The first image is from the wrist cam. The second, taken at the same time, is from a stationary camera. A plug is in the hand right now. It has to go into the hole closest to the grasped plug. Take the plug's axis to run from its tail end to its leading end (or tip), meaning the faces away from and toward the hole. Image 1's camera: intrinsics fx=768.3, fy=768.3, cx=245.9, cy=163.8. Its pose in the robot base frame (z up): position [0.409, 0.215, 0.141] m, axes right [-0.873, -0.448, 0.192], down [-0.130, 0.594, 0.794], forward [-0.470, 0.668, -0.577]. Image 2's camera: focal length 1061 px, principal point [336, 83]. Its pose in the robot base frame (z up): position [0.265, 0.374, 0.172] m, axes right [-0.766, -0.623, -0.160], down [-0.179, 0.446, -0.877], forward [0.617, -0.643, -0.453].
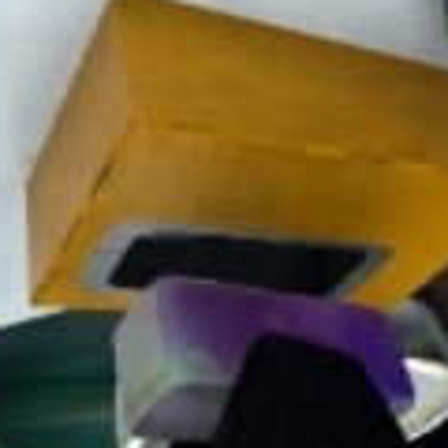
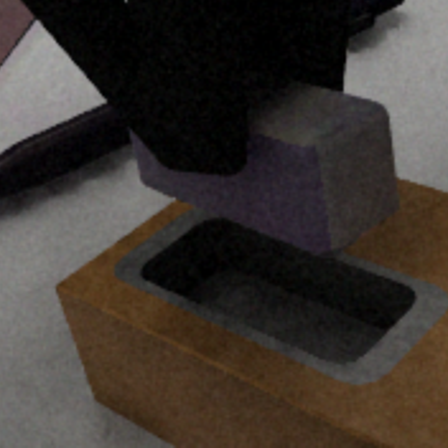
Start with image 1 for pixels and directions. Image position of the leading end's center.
[254, 313]
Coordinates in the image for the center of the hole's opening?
[243, 268]
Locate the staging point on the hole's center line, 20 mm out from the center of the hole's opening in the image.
[271, 397]
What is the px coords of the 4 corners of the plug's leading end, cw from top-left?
[155, 265], [386, 301], [332, 351], [110, 326]
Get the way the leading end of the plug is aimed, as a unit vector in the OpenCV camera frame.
[-0.20, -0.73, 0.66]
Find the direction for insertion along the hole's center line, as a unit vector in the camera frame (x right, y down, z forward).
[-0.19, -0.79, 0.58]
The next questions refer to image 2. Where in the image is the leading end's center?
[265, 204]
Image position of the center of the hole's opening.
[271, 282]
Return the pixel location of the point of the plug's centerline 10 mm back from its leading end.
[253, 135]
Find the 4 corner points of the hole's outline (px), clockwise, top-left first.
[130, 273], [211, 213], [426, 292], [348, 371]
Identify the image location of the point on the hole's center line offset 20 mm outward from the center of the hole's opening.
[241, 155]
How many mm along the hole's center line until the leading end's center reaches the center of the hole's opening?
9 mm
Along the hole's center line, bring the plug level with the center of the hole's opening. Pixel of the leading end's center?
[278, 261]
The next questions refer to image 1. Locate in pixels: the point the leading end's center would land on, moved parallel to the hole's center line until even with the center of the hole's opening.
[241, 254]
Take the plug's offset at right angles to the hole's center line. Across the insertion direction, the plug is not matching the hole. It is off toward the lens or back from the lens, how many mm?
Toward the lens, 4 mm.
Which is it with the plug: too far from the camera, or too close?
Too close to the camera, 4 mm.
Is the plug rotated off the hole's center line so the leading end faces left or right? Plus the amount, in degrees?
1° left
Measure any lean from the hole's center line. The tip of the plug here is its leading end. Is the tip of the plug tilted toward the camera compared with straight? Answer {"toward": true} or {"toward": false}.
{"toward": false}
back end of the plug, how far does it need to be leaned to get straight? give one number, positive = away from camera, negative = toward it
+6°
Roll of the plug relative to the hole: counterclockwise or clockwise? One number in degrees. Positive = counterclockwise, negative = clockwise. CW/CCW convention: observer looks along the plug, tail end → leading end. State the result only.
-4
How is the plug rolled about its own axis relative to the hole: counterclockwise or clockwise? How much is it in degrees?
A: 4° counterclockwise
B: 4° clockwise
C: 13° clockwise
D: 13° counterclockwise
B
